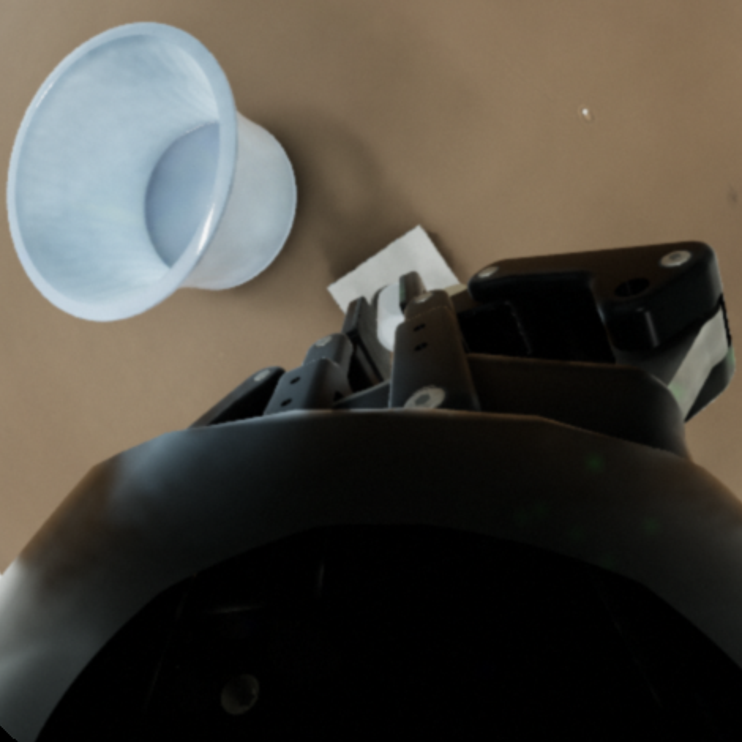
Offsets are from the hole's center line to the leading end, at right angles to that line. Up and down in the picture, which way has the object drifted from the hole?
Up
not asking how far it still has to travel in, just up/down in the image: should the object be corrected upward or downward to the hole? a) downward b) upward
a
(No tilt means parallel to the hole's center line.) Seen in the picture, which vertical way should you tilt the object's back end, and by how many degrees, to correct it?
Up, 14°
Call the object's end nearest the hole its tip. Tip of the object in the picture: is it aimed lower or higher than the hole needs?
higher
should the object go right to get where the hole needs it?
no
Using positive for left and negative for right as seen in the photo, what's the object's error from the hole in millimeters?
-2.7 mm
